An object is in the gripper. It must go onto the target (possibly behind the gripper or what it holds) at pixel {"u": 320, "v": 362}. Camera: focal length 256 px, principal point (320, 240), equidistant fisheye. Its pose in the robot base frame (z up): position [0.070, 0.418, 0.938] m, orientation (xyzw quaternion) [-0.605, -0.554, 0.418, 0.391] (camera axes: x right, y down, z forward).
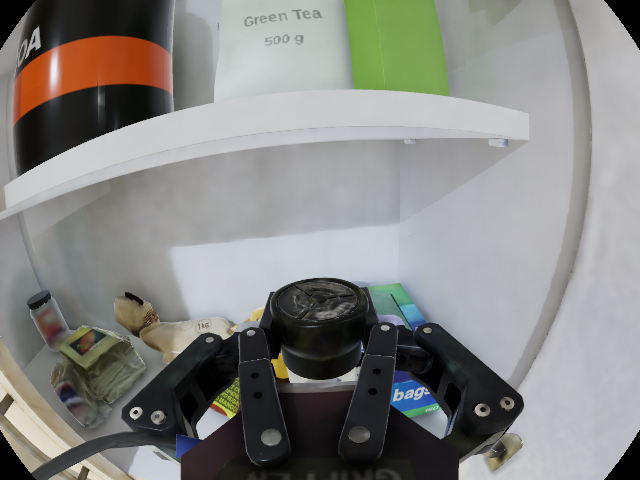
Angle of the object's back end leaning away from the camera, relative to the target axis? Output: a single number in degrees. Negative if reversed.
3.6
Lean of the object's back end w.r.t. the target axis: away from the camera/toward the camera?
Away
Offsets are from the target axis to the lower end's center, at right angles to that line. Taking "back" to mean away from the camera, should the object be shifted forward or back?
forward
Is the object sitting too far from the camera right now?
Yes
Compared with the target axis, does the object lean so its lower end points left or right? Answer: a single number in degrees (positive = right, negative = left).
-0.9
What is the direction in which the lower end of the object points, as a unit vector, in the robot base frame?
[0.06, -0.01, -1.00]
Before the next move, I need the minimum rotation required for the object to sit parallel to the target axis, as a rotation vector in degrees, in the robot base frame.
[1, 4, 0]
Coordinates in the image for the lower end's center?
(321, 353)
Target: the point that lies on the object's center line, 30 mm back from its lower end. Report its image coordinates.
(318, 311)
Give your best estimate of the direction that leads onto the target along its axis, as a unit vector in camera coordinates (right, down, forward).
[0.07, 0.94, 0.34]
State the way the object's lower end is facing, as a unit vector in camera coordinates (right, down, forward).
[0.06, 0.96, 0.29]
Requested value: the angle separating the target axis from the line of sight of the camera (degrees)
42.6 degrees
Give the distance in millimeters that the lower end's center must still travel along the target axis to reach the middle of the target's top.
4.3 mm
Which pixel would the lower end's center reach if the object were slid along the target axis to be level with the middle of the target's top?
(322, 357)
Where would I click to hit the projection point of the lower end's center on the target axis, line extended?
(319, 357)
